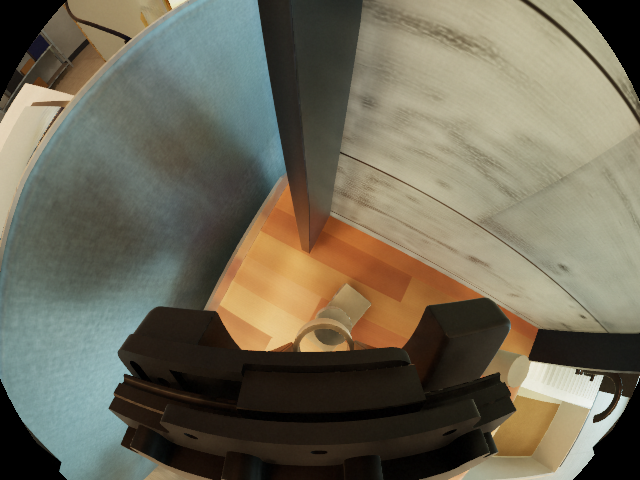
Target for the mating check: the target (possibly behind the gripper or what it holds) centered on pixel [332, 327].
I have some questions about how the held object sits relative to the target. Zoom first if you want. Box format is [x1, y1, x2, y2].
[270, 270, 380, 380]
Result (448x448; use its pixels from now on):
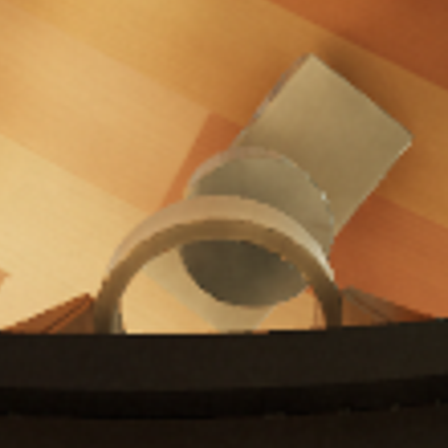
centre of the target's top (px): [255, 233]
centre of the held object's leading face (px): [218, 306]
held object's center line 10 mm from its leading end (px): [218, 327]
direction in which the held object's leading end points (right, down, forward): [0.01, 0.09, 1.00]
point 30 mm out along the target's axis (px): [265, 262]
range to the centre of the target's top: 18.2 cm

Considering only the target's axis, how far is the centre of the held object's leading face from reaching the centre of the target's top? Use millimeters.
Hard to tell when looking along the axis: probably 0 to 16 mm. A look from the side would settle it.
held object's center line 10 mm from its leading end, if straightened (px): [218, 319]
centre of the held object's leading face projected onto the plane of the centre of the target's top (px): [217, 291]

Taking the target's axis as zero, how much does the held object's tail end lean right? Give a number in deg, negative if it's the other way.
0

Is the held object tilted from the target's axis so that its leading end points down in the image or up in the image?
up

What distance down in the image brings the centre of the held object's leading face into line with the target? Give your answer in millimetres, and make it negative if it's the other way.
-11.0
